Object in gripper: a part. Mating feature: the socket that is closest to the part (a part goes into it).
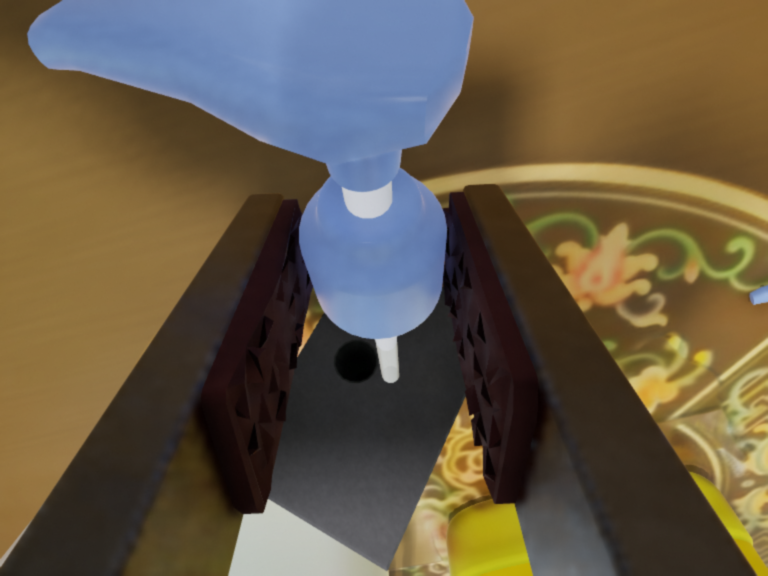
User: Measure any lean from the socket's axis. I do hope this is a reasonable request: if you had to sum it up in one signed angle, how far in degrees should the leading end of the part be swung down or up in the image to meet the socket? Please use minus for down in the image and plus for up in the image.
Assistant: +2°
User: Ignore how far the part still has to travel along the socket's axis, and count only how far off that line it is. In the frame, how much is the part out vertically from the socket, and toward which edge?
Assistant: 4.8 mm, toward the bottom edge
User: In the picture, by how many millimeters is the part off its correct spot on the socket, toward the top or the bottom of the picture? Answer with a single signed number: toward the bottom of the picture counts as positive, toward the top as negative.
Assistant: +4.8 mm
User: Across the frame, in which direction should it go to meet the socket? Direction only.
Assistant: left
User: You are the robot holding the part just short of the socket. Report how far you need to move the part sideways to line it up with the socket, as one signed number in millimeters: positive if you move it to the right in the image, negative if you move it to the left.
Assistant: -9.9 mm
